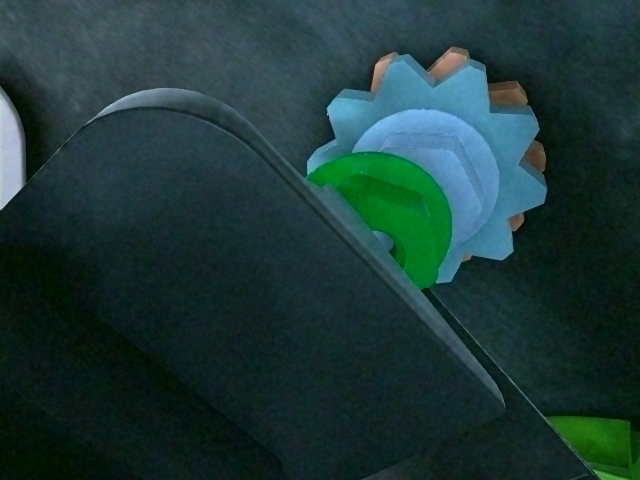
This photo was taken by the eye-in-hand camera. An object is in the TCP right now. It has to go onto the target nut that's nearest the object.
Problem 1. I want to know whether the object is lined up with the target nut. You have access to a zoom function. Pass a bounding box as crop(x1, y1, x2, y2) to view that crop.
crop(160, 80, 550, 470)
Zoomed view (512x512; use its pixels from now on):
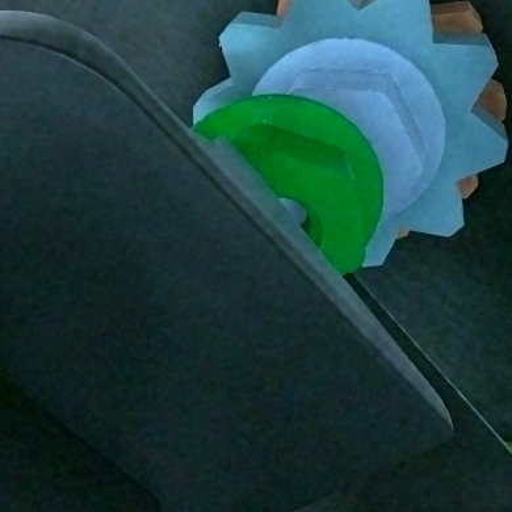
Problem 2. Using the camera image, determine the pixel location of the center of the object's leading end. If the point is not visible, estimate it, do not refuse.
(271, 196)
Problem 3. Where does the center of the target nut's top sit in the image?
(333, 163)
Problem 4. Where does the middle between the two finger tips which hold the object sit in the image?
(274, 225)
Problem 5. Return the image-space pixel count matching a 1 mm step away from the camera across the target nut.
5.9
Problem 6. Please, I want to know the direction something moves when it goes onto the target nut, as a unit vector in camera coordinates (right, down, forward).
[0.25, -0.44, 0.86]
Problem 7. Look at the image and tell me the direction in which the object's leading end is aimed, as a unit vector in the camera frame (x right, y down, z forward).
[0.01, -0.47, 0.88]
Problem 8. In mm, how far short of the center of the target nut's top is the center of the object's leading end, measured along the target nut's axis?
6.1 mm
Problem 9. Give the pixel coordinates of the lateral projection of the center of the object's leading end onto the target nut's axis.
(329, 179)
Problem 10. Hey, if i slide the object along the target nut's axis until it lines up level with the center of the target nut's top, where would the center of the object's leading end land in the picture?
(278, 180)
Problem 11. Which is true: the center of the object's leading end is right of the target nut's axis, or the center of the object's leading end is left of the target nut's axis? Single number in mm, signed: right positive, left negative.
-7.5
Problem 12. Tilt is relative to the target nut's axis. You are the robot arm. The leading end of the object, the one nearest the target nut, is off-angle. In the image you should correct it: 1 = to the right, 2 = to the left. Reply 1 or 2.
1
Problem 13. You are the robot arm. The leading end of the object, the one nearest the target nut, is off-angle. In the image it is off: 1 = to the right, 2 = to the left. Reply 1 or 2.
2
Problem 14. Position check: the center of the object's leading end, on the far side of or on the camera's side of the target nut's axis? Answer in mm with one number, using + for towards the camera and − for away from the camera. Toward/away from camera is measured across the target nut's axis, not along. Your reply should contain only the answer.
-6.0
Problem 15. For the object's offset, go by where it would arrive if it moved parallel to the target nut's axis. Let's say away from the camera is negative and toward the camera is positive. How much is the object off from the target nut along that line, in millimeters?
-6.0 mm
